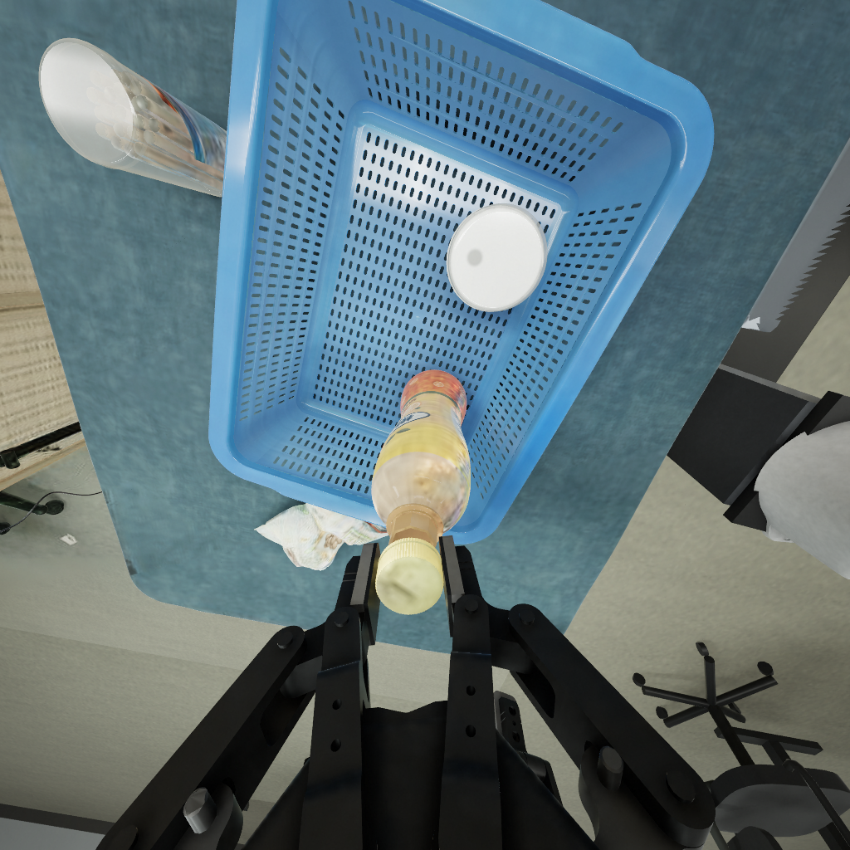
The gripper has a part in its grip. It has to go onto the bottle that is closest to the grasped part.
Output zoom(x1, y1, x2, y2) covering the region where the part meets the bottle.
zoom(350, 500, 460, 610)
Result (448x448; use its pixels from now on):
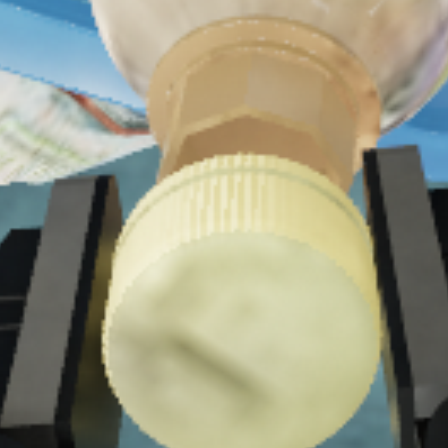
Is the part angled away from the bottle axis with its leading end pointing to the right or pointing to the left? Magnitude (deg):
left, 4°
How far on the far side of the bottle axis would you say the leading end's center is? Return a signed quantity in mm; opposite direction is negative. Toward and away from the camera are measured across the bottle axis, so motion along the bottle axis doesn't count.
-1.8
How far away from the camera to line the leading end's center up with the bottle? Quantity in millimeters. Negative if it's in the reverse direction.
1.8
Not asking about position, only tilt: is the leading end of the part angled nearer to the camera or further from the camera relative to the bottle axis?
further
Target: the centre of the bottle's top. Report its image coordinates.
(253, 182)
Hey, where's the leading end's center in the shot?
(245, 271)
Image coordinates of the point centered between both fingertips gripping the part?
(244, 259)
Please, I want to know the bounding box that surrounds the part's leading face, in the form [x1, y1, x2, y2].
[112, 152, 376, 386]
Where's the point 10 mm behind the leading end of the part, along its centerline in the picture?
(244, 328)
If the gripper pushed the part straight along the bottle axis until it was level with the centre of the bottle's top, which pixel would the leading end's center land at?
(258, 172)
